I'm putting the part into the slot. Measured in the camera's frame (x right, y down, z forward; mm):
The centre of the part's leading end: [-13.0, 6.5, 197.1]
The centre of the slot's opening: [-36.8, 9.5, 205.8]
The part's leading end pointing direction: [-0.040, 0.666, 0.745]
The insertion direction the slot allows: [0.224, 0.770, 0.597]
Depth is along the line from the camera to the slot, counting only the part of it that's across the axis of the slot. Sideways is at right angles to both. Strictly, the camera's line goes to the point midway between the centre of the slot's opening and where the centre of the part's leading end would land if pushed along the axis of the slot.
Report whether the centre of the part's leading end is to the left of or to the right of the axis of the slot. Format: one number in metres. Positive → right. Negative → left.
0.0219

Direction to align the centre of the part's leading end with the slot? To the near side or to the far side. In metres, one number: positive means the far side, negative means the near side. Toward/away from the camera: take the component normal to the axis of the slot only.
0.0129

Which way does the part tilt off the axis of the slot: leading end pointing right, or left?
left

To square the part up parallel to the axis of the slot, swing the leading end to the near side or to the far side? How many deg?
near side, 15°
